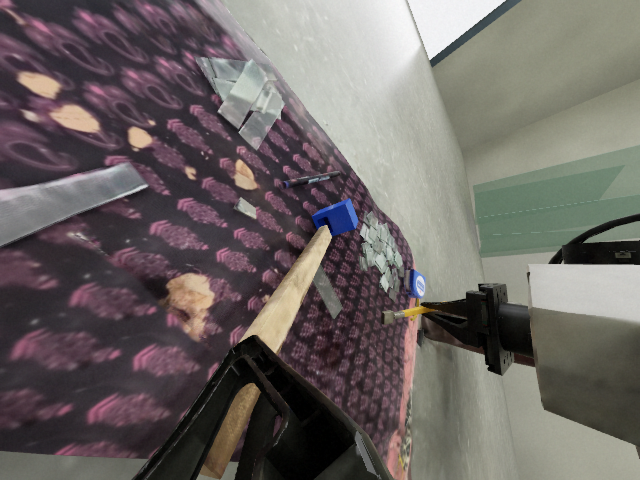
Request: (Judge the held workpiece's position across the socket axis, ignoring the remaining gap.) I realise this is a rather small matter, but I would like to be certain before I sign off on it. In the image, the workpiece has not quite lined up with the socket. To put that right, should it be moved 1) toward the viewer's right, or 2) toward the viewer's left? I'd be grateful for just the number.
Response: 2
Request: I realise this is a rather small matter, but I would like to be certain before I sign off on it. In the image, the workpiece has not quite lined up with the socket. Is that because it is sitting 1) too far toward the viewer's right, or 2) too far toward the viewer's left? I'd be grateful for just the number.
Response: 1
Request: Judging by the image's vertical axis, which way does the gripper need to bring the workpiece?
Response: Up
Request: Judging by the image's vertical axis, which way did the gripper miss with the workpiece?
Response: Down
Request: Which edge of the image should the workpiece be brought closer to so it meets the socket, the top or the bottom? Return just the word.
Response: top
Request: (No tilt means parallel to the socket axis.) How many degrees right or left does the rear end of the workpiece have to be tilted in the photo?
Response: 2° left.
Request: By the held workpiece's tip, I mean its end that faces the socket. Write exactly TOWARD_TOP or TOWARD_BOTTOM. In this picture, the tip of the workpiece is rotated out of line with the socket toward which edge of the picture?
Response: TOWARD_TOP
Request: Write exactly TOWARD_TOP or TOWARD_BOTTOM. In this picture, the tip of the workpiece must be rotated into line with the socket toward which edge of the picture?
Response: TOWARD_BOTTOM
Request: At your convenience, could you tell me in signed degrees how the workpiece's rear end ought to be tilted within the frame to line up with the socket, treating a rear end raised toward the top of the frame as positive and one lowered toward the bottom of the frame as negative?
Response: +2°
